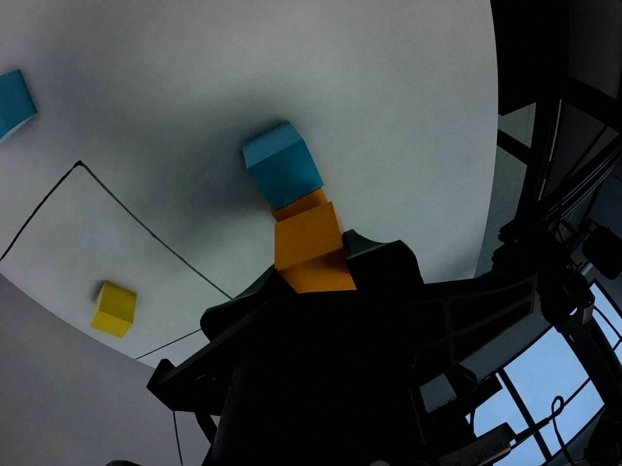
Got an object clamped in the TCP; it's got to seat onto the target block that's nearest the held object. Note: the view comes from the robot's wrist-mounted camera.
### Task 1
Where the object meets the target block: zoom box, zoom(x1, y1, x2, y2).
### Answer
zoom(210, 120, 410, 320)
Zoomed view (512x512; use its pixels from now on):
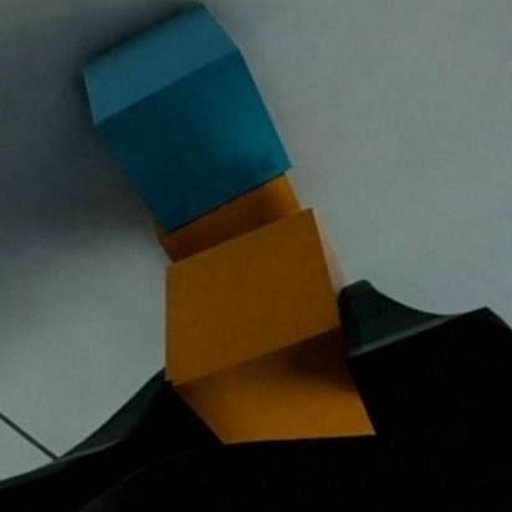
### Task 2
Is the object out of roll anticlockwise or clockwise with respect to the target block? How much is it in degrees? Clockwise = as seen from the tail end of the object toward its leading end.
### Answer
Anticlockwise, 2.4°
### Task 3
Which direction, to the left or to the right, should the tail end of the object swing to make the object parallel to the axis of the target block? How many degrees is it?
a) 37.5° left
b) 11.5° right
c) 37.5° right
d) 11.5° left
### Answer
b
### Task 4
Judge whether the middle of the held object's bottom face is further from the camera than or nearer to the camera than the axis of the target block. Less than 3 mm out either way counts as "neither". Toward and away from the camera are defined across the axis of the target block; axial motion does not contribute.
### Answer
Nearer
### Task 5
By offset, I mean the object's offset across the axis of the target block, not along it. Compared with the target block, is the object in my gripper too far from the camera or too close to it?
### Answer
It's too close to the camera.
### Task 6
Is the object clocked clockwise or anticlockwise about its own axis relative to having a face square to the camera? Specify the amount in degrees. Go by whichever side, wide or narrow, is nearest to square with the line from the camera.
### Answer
Anticlockwise, 17.1°
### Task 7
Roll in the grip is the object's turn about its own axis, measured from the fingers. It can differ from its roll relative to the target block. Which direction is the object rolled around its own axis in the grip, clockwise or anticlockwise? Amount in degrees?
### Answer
Anticlockwise, 2.1°
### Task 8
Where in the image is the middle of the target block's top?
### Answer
(247, 254)
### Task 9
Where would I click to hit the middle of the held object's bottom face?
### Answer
(268, 289)
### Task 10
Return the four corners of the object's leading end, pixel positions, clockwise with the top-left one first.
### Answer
(165, 266), (311, 206), (362, 309), (232, 357)
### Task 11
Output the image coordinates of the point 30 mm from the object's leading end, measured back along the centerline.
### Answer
(281, 376)
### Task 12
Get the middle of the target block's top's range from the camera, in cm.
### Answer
20.4 cm
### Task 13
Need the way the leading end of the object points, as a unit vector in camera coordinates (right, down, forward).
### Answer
[-0.09, -0.68, 0.73]
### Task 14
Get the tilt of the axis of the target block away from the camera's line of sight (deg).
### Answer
41.3°
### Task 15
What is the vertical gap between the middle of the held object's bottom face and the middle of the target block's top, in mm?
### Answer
23.6 mm
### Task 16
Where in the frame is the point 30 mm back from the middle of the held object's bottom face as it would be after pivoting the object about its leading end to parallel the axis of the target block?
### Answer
(307, 370)
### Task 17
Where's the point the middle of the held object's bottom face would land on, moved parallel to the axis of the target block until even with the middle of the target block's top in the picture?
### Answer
(243, 237)
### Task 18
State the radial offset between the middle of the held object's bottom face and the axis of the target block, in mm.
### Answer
6.6 mm
